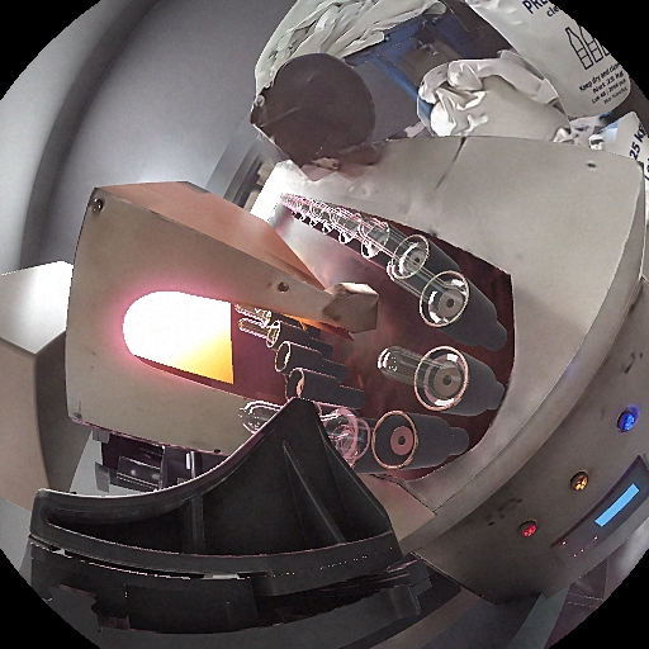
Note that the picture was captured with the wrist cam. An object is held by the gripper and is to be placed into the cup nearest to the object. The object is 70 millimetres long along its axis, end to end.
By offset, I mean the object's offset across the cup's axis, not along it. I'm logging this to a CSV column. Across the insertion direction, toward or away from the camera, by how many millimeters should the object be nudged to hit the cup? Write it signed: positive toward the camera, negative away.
4.2
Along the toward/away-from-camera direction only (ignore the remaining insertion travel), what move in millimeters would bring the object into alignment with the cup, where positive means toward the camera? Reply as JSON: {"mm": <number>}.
{"mm": 4.2}
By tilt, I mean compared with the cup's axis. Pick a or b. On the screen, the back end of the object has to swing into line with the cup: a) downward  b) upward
a
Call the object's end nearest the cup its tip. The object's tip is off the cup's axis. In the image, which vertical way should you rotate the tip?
Up
